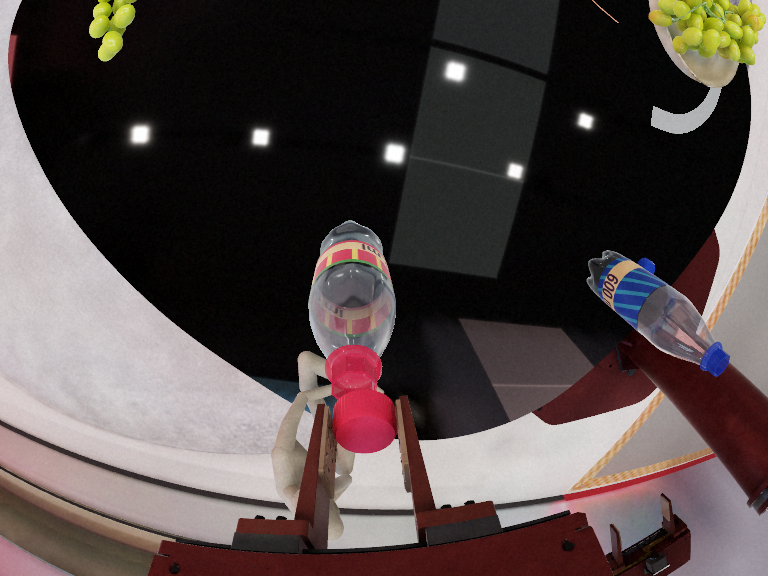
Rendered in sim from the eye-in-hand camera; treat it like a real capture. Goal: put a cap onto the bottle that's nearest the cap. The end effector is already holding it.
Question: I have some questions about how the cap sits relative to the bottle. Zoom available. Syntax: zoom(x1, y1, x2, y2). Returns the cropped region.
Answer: zoom(300, 360, 400, 460)
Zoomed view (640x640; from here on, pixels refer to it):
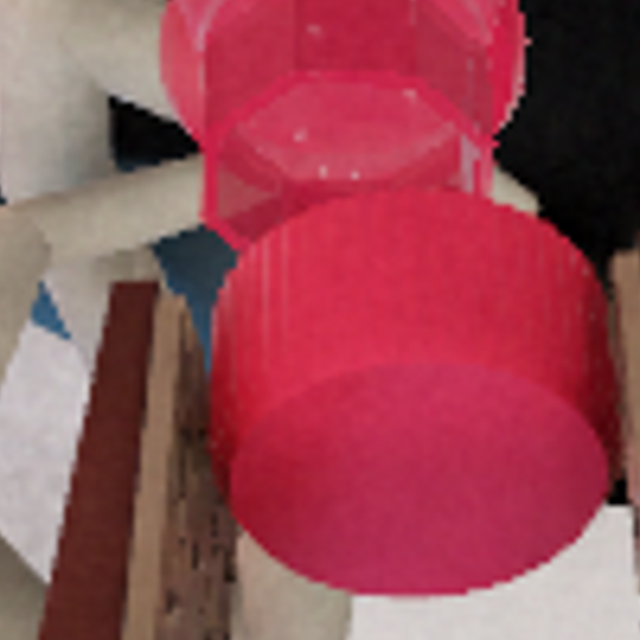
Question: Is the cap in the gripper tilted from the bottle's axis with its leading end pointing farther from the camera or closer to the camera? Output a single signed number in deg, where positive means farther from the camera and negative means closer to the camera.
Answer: -1.1
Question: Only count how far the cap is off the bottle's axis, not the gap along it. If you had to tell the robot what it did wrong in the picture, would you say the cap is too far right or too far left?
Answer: I'd say it's too far right.
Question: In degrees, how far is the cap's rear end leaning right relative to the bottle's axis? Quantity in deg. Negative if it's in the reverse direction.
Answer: -0.3
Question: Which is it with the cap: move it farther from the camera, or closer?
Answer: Move it closer to the camera, 3.2 mm.
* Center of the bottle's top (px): (346, 183)
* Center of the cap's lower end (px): (410, 330)
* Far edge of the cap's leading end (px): (415, 457)
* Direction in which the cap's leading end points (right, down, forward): [-0.08, -0.45, 0.89]
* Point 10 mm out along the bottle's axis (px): (349, 267)
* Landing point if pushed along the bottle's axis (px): (403, 210)
